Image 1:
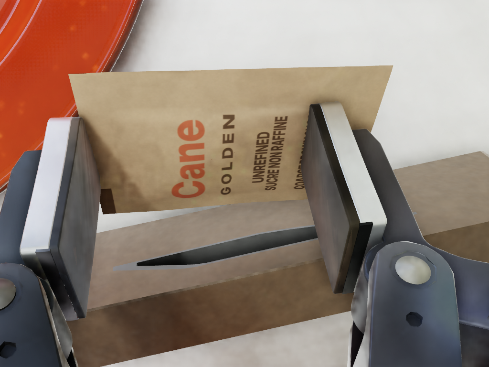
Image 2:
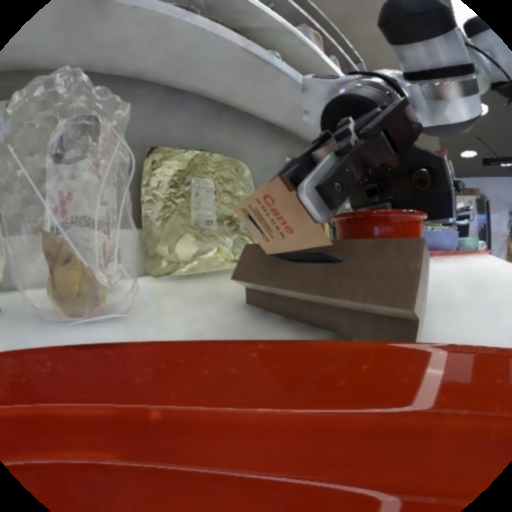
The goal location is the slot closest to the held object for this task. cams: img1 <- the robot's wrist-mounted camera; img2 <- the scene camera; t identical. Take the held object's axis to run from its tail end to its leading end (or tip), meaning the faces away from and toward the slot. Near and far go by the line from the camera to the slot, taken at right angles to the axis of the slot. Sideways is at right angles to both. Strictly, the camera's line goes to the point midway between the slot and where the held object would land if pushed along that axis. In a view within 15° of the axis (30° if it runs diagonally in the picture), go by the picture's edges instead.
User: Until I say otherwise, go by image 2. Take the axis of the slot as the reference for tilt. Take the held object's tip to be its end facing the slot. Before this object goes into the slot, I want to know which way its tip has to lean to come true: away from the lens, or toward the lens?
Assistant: Away from the lens

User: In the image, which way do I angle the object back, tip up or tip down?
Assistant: Tip up

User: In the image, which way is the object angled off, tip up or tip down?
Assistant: Tip down

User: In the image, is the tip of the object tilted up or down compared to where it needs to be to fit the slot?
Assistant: down

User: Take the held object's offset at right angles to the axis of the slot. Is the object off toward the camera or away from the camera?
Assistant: toward the camera

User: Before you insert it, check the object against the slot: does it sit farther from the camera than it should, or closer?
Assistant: Closer
